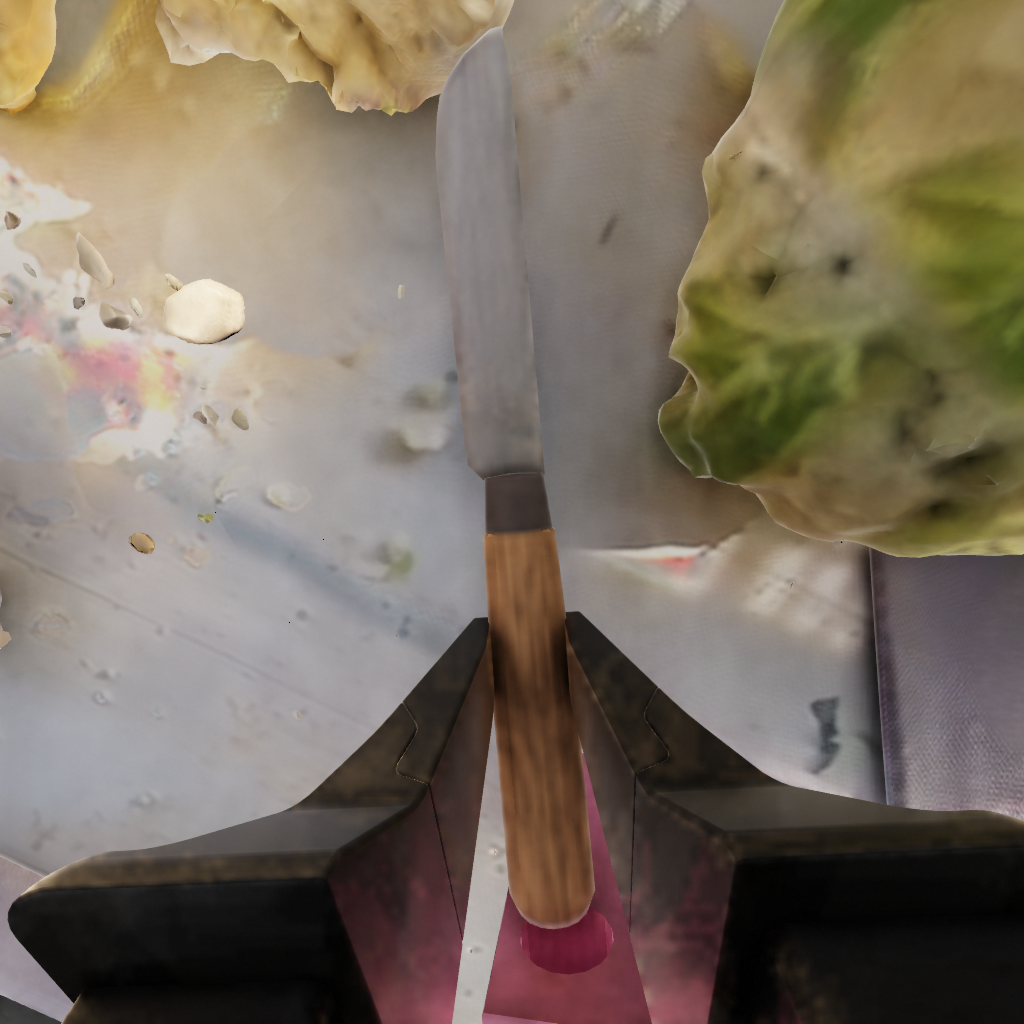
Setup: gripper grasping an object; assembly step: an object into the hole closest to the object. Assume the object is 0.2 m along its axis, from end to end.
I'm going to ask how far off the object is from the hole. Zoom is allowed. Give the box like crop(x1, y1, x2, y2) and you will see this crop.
crop(250, 524, 750, 1024)
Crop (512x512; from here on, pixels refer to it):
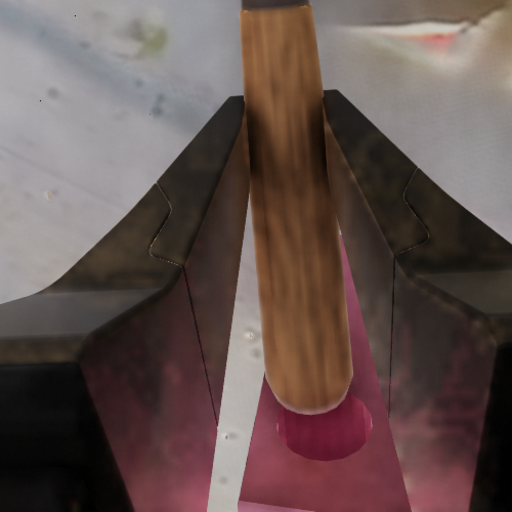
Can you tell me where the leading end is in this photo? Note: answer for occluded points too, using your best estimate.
[310, 390]
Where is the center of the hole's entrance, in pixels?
[323, 421]
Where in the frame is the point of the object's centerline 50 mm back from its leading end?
[292, 198]
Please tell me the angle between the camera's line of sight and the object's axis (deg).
43°
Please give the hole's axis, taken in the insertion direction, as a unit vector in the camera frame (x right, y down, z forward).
[0.09, 0.99, 0.09]
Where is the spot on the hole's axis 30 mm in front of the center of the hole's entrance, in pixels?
[313, 302]
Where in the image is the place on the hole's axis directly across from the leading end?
[322, 409]
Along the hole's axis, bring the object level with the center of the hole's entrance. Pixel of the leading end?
[311, 401]
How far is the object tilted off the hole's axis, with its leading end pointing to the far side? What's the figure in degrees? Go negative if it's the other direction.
1
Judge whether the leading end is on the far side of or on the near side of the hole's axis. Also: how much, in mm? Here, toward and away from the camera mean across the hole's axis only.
Far side, 5 mm
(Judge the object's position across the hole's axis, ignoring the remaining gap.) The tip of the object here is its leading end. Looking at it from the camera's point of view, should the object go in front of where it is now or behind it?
front
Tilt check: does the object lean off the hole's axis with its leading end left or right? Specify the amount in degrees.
0°
